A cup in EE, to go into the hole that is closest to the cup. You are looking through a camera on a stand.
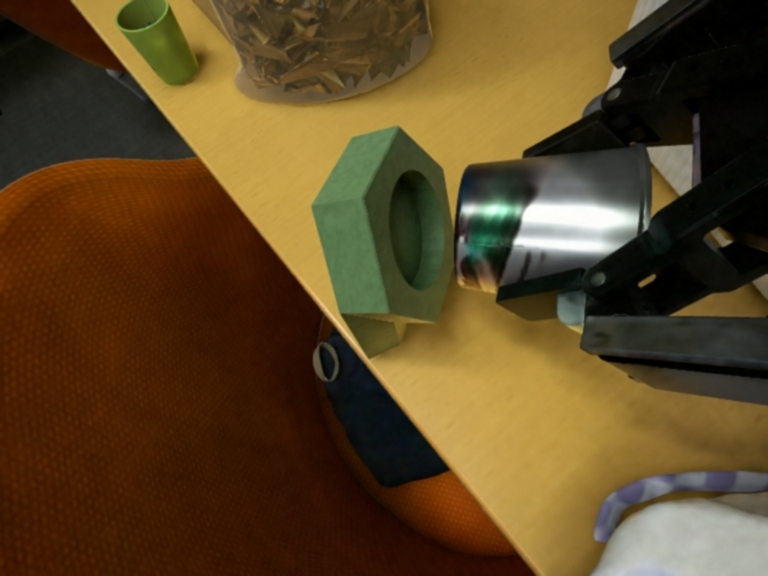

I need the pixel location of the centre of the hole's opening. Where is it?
(419, 230)
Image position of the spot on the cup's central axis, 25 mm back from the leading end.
(522, 229)
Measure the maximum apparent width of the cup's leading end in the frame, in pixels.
121
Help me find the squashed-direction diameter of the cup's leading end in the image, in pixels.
17
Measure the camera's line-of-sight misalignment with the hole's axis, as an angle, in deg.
64
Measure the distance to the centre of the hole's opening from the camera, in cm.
20.2 cm
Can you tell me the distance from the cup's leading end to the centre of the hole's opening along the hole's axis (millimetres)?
21.3
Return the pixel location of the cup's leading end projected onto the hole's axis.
(462, 226)
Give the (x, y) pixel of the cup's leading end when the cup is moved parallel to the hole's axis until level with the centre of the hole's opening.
(419, 231)
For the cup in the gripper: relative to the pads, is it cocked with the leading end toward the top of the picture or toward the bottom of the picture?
Down
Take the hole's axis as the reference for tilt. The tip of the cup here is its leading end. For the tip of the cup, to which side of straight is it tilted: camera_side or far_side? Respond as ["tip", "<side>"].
["tip", "camera_side"]
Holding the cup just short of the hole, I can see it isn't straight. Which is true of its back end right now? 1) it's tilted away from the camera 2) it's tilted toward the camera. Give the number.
1
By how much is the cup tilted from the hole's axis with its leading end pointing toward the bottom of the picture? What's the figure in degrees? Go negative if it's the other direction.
-9
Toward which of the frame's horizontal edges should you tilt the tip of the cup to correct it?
Toward the bottom edge
